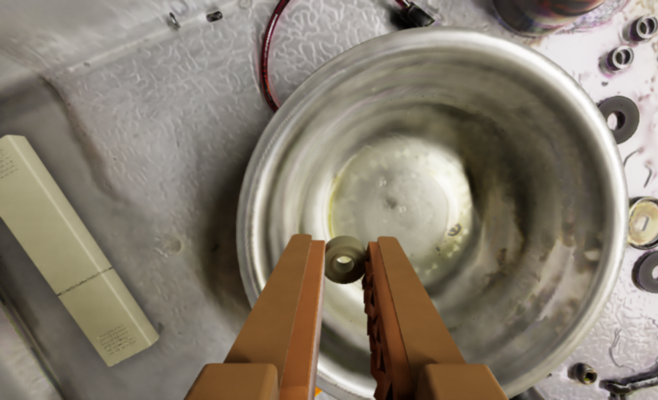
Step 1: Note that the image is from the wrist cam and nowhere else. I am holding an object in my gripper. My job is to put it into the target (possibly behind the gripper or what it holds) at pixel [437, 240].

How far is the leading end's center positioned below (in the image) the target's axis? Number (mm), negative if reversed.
-6.5

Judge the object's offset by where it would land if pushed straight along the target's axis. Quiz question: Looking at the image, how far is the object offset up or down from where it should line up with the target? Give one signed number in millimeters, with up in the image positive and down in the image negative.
+6.5 mm

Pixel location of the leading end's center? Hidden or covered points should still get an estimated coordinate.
(344, 255)

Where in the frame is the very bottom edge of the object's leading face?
(344, 273)

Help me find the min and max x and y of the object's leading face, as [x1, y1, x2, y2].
[322, 235, 366, 273]

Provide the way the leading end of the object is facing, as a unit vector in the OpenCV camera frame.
[-0.04, -0.35, 0.94]

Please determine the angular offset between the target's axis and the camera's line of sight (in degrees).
24.0°

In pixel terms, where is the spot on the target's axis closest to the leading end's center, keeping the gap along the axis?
(485, 279)

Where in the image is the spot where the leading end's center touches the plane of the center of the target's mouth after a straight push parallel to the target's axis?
(343, 223)

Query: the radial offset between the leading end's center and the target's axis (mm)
33.7 mm
